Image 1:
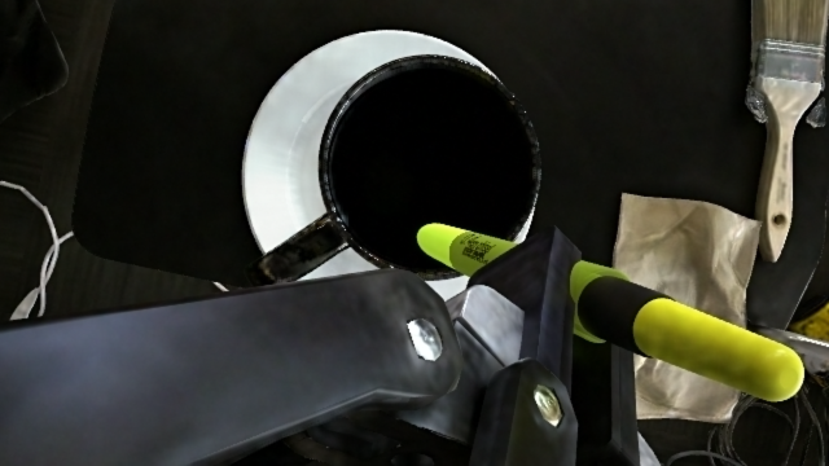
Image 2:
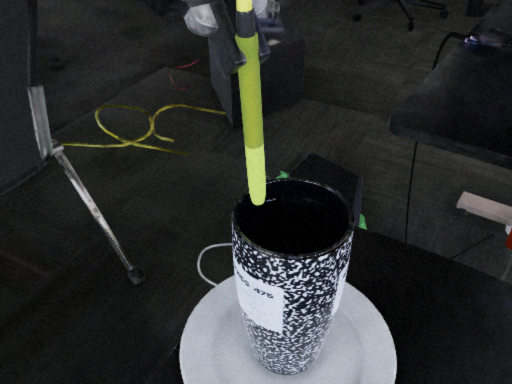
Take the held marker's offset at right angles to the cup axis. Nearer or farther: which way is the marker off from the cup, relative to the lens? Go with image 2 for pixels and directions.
Farther
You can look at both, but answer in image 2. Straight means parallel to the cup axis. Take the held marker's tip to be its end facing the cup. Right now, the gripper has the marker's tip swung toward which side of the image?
Right
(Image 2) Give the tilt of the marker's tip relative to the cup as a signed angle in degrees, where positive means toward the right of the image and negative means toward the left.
+3°
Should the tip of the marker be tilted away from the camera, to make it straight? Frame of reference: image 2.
No
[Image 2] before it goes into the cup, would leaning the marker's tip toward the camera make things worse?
no
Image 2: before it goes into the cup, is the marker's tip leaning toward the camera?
no
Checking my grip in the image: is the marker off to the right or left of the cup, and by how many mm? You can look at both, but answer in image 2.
Left, 25 mm
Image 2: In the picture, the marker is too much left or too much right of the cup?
Too much left
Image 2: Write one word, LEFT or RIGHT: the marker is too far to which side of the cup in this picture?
LEFT
